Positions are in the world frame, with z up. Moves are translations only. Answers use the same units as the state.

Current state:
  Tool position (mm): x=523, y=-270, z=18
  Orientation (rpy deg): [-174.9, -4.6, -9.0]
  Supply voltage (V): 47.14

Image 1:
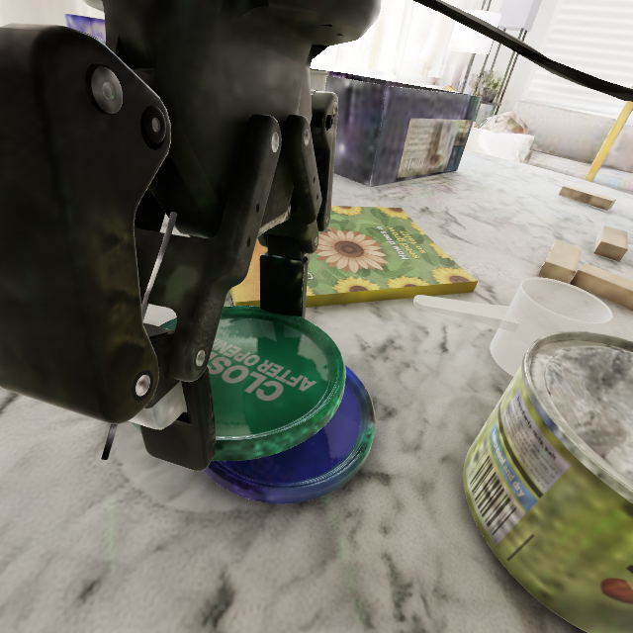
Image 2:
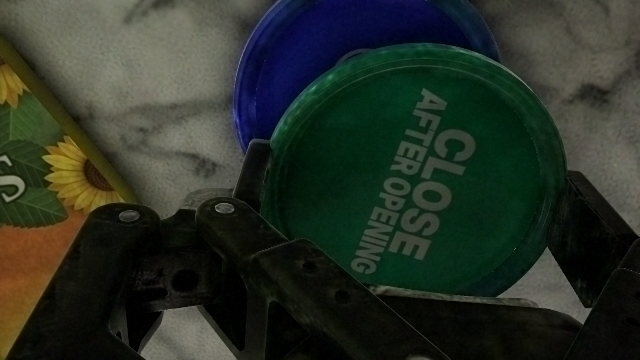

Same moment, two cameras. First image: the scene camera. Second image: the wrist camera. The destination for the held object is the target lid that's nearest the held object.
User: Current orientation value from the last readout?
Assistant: [-174.9, -4.6, -9.0]

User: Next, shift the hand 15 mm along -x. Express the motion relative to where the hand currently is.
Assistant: x=-15, y=0, z=0

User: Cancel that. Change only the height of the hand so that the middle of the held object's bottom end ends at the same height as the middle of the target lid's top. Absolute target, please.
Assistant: x=523, y=-270, z=-3
